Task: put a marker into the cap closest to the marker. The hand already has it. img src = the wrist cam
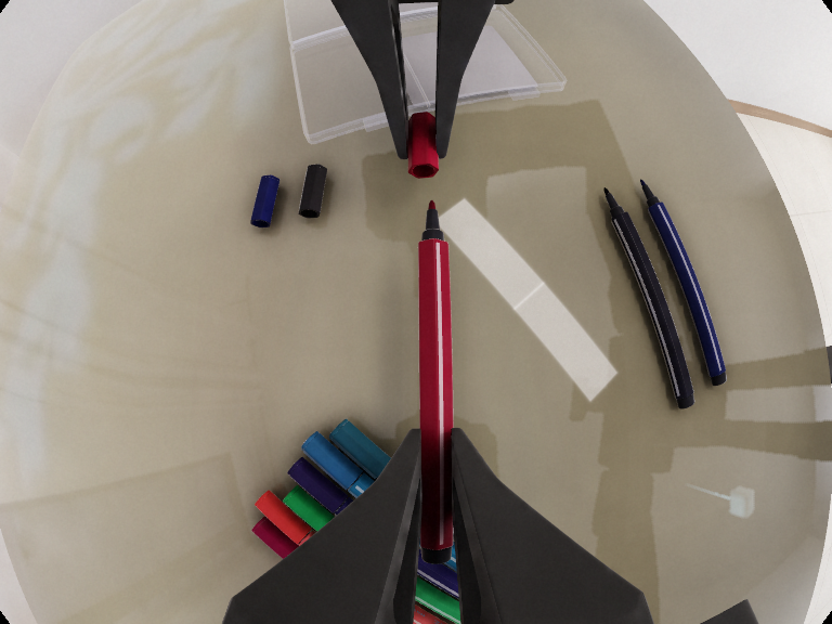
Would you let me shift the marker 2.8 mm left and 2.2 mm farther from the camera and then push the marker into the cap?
No. Swing the marker's tail end 3.4 degrees farther from the camera, pivoting on its leading end. Then make that move, and guide it straight in.
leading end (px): (431, 200)
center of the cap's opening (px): (423, 171)
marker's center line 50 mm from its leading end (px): (435, 342)
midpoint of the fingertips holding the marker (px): (436, 443)
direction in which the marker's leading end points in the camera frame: [-0.01, -0.97, 0.23]
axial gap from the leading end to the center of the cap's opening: 13.7 mm
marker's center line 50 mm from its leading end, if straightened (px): (434, 343)
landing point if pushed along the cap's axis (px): (430, 168)
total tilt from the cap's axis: 3.4 degrees
